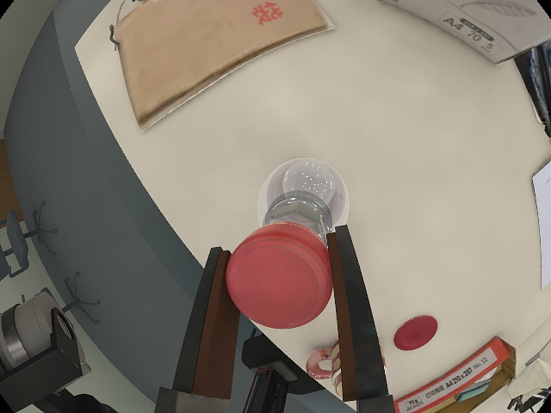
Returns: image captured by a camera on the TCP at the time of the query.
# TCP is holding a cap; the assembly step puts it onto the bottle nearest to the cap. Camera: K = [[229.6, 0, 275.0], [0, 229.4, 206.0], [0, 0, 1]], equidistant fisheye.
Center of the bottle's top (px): (293, 242)
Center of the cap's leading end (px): (285, 265)
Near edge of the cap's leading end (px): (298, 223)
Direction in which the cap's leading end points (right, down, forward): [0.19, -0.12, 0.97]
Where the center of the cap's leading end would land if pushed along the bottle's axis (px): (289, 251)
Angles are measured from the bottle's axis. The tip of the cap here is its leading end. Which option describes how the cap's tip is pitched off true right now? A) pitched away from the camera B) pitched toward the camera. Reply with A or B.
A
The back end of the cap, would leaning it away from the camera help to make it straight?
Yes
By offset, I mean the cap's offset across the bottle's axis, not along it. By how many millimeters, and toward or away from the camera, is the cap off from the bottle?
4 mm away from the camera.
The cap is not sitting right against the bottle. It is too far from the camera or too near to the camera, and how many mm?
Too far from the camera, by 4 mm.
